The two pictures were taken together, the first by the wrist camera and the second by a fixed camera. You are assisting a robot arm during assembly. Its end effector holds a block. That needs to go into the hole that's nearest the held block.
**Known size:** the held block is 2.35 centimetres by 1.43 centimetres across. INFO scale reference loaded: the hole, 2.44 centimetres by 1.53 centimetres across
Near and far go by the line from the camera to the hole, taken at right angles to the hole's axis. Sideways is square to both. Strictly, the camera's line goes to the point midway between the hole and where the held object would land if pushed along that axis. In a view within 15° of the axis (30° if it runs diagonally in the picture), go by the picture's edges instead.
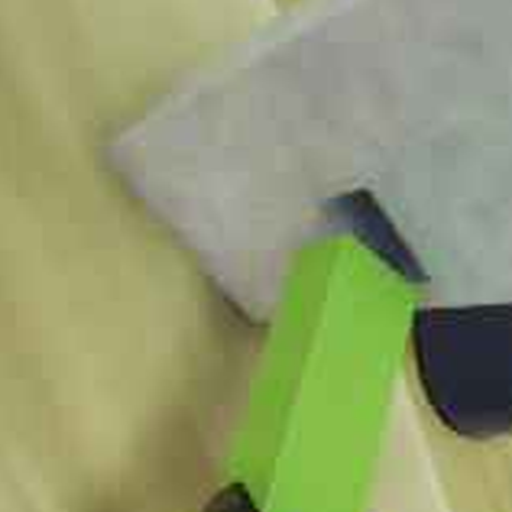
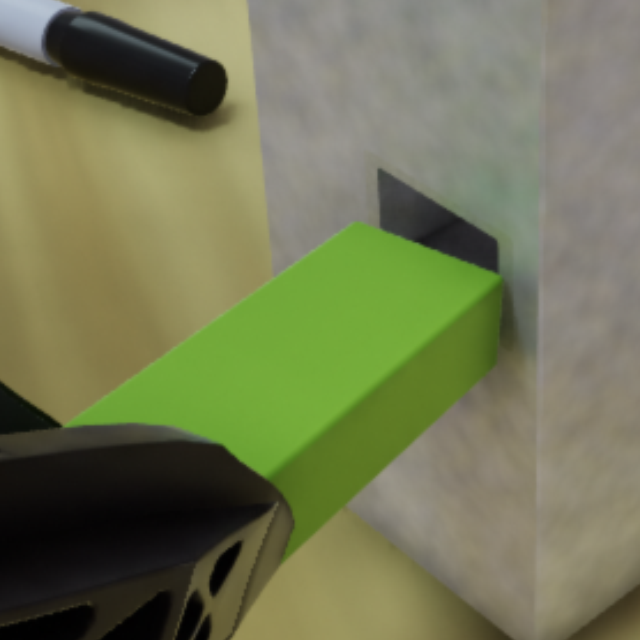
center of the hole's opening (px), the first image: (373, 241)
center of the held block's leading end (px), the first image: (359, 267)
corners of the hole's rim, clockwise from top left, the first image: (314, 201), (367, 187), (432, 281), (378, 287)
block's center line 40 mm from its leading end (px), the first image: (306, 453)
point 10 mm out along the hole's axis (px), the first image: (349, 276)
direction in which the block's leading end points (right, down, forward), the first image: [0.24, -0.91, 0.35]
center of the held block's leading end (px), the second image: (427, 291)
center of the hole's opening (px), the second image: (437, 249)
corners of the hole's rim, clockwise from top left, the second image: (377, 166), (498, 240), (498, 334), (381, 257)
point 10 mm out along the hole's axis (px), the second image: (378, 279)
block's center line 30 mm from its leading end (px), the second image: (288, 404)
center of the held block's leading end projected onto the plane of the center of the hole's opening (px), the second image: (450, 278)
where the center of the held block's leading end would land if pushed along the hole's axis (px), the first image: (368, 253)

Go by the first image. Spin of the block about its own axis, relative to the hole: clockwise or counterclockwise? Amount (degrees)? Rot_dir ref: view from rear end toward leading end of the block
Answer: clockwise, 1°

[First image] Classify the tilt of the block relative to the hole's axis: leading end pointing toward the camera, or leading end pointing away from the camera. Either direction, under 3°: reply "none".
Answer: toward

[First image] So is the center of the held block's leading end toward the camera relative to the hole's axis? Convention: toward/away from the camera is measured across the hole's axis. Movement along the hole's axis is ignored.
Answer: no

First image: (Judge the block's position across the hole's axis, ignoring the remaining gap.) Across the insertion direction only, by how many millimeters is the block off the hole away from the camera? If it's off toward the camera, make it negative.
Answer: +4.4 mm

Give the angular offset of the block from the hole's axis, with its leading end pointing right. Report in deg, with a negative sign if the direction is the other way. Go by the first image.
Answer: -17

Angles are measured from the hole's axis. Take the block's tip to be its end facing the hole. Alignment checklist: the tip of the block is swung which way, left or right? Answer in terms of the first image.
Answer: left

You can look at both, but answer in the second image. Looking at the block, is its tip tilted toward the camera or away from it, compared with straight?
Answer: away
